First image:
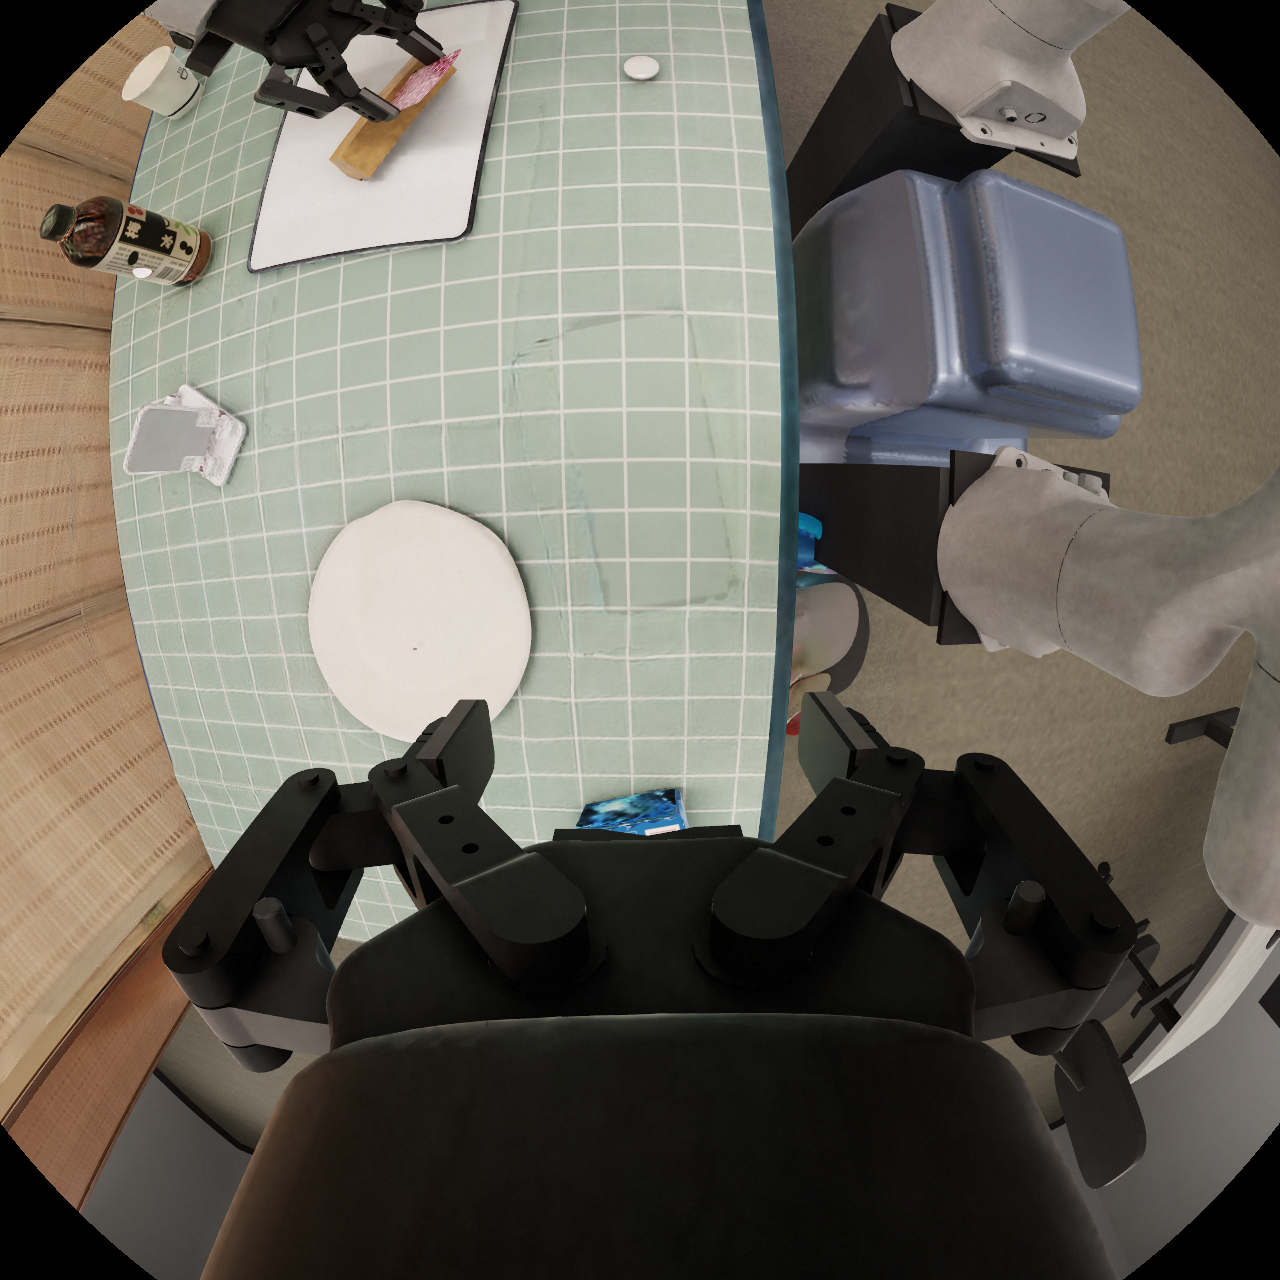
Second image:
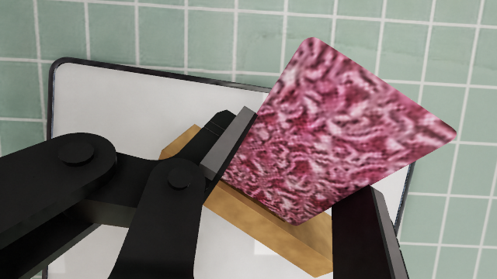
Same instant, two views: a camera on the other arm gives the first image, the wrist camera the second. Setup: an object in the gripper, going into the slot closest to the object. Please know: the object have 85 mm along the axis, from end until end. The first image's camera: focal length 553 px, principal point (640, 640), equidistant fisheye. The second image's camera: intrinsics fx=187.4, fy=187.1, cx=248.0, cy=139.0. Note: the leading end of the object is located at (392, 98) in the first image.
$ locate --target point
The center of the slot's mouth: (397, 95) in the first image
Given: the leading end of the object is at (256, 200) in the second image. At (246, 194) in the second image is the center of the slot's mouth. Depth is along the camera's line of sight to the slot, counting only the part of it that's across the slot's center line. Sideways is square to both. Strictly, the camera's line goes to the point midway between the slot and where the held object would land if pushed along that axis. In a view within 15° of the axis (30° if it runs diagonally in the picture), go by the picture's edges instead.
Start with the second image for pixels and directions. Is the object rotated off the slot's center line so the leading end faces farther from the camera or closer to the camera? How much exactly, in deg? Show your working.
If it were straight, the object would be seen about 44° from end-on
It's seen about 37° from end-on
Its back end leans 44 - 37 = 7° closer to the camera, so its leading end points farther from the camera
Answer: Farther, 7°
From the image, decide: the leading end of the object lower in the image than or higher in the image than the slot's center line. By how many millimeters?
Lower, 6.8 mm
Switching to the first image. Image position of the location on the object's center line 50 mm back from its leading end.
(419, 85)
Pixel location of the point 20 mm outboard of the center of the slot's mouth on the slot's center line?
(408, 92)
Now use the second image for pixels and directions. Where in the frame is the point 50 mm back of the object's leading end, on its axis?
(310, 152)
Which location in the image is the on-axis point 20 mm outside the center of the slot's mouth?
(264, 176)
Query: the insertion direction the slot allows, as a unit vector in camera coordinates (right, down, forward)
[-0.49, 0.66, 0.56]
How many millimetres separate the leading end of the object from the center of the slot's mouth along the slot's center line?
2.9 mm
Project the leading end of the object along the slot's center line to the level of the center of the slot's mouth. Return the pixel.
(253, 203)
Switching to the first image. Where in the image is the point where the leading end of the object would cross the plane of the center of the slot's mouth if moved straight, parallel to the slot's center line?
(390, 99)
